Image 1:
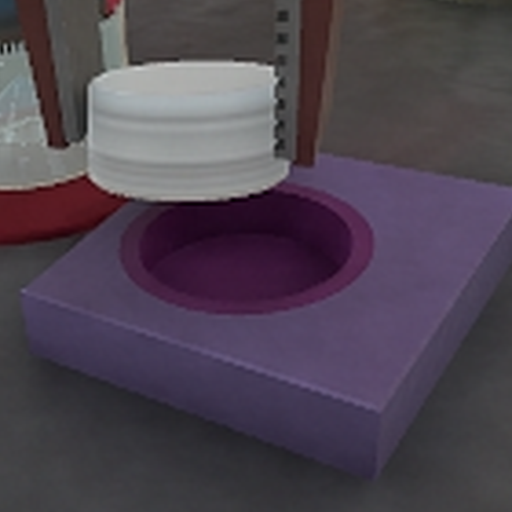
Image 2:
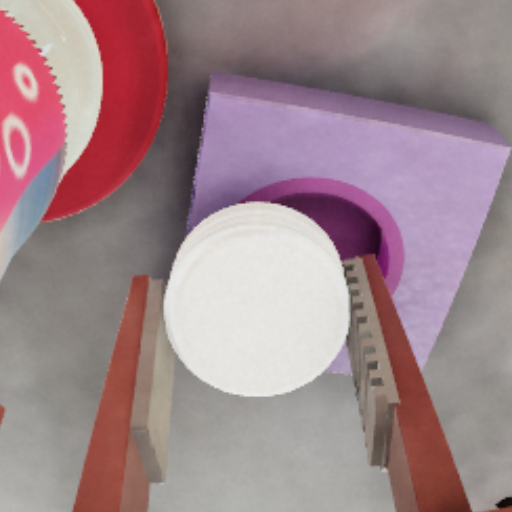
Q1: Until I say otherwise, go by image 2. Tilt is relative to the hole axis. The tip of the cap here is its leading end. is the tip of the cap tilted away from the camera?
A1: yes
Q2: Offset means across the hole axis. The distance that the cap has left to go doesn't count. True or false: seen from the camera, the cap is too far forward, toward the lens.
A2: True
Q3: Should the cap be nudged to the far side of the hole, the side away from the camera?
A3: Yes
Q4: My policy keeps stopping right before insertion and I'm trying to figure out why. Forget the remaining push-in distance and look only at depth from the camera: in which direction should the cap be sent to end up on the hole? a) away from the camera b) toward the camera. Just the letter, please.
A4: a
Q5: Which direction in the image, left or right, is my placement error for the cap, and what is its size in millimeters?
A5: Left, 12.1 mm
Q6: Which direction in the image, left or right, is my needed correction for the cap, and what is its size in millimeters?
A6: Right, 12.1 mm
